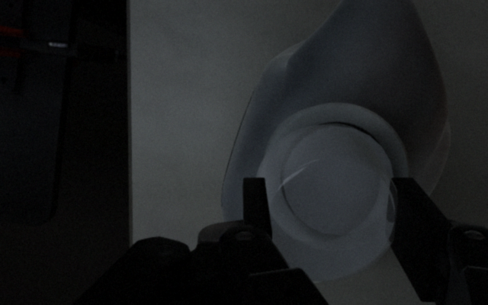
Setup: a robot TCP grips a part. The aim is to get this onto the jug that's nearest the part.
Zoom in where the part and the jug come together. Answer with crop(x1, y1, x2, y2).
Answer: crop(180, 5, 480, 305)
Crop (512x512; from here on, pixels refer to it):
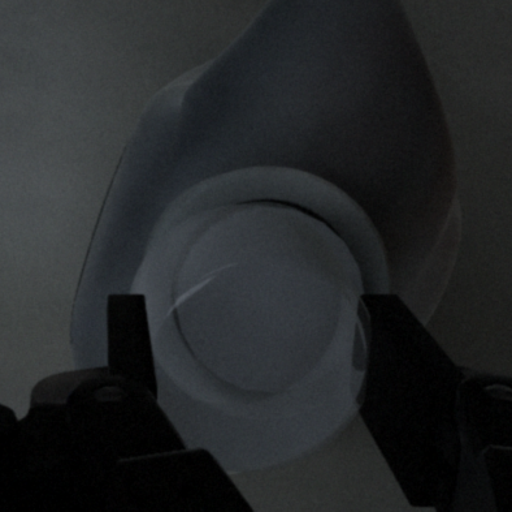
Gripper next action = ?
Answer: Swing the part's back end 6.0° left and 16.2° up in the image, pivoting on its leading end. Move the part 7.4 mm right and 1.2 mm up in the image. Then slide it straight on.
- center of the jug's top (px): x=269, y=300
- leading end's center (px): x=236, y=310
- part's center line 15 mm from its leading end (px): x=248, y=342
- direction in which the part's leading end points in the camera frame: [-0.02, -0.34, 0.94]
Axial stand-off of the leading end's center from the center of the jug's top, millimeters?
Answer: Can't tell exactly from nearly end-on: probably 0 to 16 mm. A side view would help.
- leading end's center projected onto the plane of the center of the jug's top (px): x=234, y=305
